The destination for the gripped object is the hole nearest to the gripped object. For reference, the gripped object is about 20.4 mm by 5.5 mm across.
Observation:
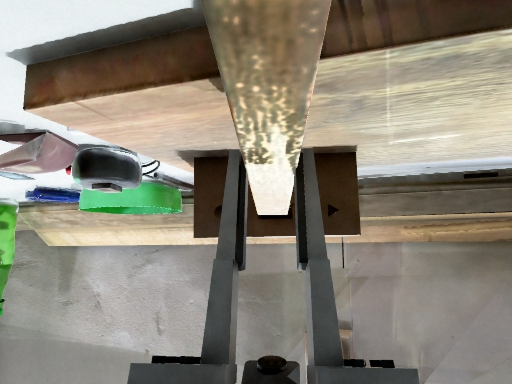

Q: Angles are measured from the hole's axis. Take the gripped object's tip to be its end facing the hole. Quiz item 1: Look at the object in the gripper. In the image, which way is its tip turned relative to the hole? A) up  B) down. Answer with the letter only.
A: B
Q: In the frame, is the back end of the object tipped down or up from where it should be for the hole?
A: up
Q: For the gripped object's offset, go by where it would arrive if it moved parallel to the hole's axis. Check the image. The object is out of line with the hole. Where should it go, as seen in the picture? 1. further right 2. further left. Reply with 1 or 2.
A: 1
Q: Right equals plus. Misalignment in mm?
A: -2.3 mm
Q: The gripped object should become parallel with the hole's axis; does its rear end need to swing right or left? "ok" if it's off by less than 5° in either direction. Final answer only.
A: ok
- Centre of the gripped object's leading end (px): (272, 211)
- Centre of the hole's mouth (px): (275, 211)
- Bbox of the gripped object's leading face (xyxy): [257, 207, 287, 215]
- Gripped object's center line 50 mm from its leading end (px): (272, 194)
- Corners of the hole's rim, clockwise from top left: (257, 204), (294, 203), (294, 218), (257, 219)
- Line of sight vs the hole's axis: 5°
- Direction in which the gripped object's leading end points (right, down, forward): [0.05, 0.24, 0.97]
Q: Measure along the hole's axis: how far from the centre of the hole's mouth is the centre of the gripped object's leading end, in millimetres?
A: Unclear from nearly end-on: about 0 to 24 mm. A look from the side would help.
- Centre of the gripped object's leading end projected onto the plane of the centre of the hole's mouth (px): (272, 211)
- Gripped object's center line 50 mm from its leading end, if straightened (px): (270, 203)
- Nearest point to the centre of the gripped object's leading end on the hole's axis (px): (275, 210)
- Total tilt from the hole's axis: 6°
